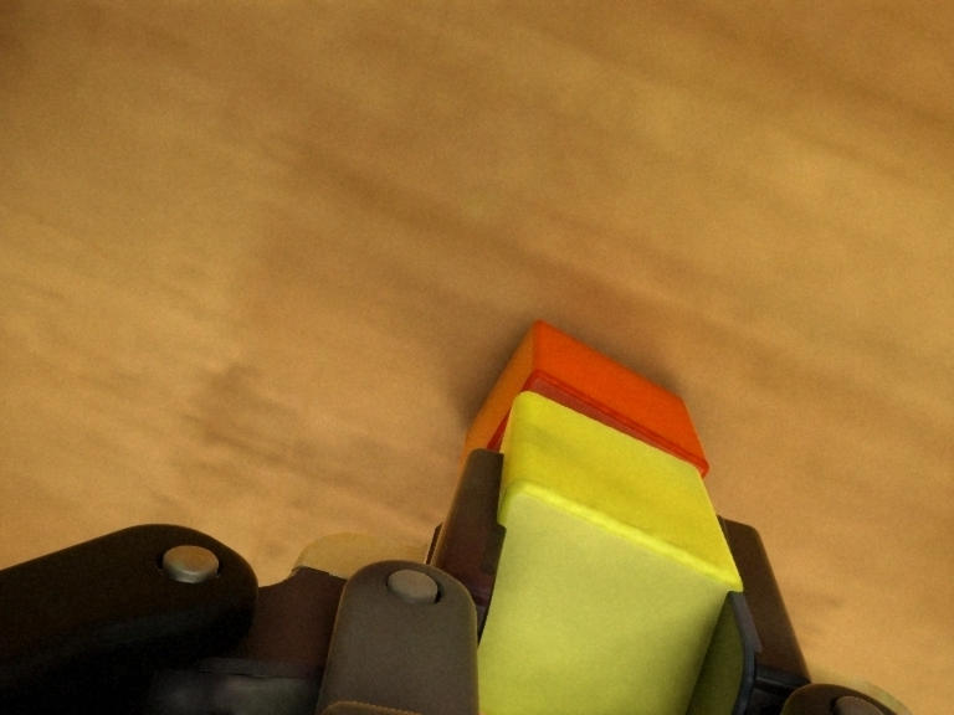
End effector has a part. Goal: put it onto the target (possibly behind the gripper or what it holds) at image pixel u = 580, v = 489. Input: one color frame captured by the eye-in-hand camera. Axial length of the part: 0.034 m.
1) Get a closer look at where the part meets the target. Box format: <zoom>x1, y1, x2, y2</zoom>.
<zoom>340, 195, 860, 715</zoom>
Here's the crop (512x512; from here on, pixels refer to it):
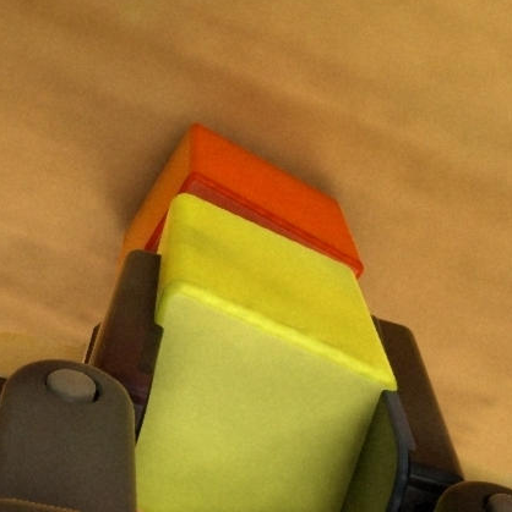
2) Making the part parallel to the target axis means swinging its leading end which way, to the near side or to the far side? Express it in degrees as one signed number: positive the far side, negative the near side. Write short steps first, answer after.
If it were straight, the part would be seen about 26° from end-on
It's seen about 24° from end-on
Its tail end leans 26 - 24 = 2° to the near side, so its leading end points to the far side
So: -2
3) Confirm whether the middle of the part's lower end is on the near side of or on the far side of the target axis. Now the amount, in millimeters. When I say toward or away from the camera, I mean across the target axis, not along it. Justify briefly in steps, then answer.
Leading end at [238, 317], target at [236, 289]
Gap along the axis ≈ 18.0 mm
Pushed straight on, it lands at [234, 269]
Its miss has a component of 20.8 px to the near side
Scale that way ≈ 5.64 px/mm
Offset = 20.8 / 5.64 = 3.7 mm
So: 3.7 mm to the near side
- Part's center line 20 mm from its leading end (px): [243, 383]
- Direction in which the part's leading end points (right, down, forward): [0.07, -0.27, 0.96]
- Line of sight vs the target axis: 24°
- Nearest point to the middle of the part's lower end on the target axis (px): [240, 340]
